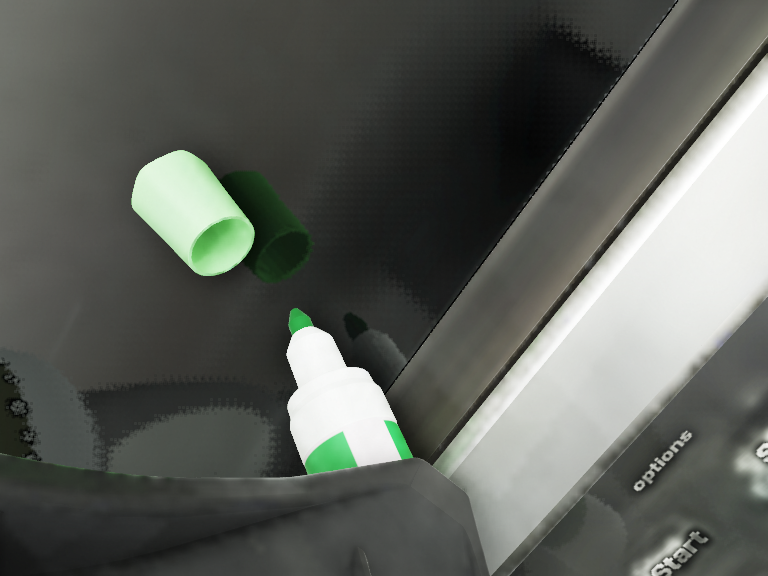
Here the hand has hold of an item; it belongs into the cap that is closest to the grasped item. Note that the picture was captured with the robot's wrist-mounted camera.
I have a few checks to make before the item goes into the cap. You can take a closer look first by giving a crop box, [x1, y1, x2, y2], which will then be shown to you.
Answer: [120, 110, 430, 420]
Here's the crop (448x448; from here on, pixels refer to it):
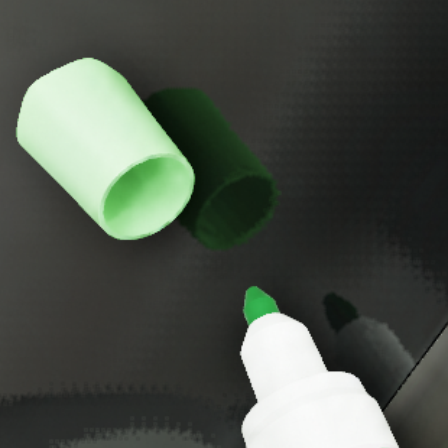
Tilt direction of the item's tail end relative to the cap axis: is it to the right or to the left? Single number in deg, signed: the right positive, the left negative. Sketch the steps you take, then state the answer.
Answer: Leading end at (251, 289)
20 mm back along its center line: (304, 414)
If it were straight, that would be at (341, 391)
The difference has a component of 42.6 px to the left
At about 8.16 px/mm, that's 42.6 / 8.16 = 5.2 mm
Its tail end leans asin(5.2 / 20) = 15° that way, so its leading end points to the right
So: -15
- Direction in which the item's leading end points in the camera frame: [-0.40, -0.75, 0.52]
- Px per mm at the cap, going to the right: 7.0
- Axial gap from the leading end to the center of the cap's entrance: 23.8 mm
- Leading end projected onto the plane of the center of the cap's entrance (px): (160, 186)
